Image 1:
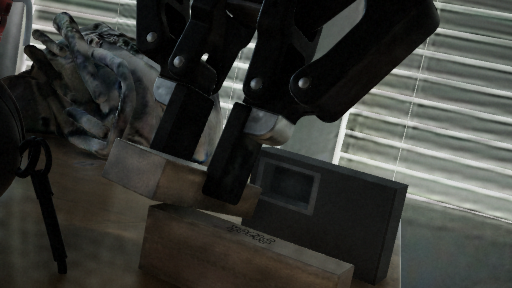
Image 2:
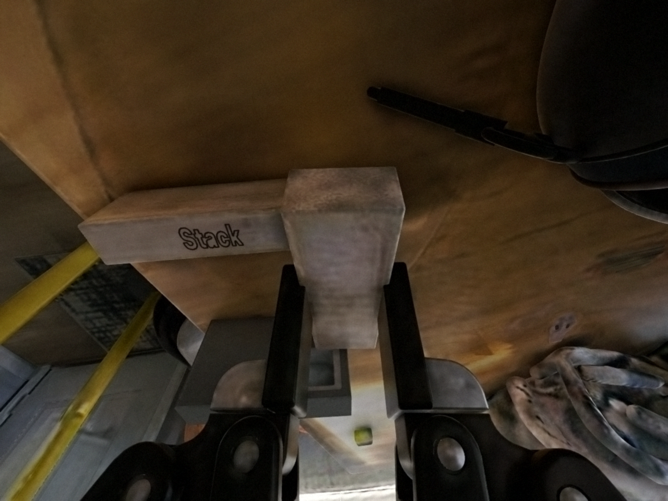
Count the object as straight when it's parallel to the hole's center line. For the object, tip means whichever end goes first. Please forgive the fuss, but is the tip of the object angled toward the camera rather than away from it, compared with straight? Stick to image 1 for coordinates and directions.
No

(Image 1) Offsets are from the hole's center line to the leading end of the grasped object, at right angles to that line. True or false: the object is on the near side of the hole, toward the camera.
False

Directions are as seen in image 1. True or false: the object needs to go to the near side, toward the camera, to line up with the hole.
True

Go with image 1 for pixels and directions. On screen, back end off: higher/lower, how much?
Higher, 12°

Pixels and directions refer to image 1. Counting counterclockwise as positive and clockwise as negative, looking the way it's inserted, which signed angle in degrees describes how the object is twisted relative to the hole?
-4°

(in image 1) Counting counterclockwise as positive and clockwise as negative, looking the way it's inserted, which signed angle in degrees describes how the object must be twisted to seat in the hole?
4°

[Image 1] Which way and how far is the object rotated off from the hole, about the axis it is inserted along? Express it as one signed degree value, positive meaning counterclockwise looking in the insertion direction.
-4°
